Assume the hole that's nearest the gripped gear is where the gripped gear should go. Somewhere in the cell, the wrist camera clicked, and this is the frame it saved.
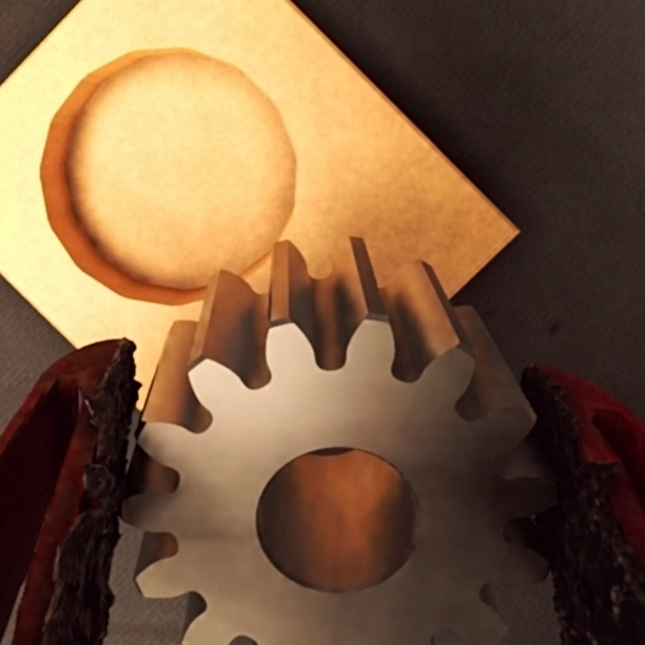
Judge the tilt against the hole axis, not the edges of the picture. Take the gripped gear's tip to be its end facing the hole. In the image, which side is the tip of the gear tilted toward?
Left
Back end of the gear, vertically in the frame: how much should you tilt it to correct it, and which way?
9°, up
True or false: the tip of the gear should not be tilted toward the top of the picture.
True
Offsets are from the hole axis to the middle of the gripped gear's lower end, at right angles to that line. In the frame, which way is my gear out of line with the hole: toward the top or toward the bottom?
bottom
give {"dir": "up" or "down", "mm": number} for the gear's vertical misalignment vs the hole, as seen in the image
{"dir": "down", "mm": 24.8}
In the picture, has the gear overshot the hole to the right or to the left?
It has overshot to the right.
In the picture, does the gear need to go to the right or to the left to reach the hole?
It needs to go to the left.
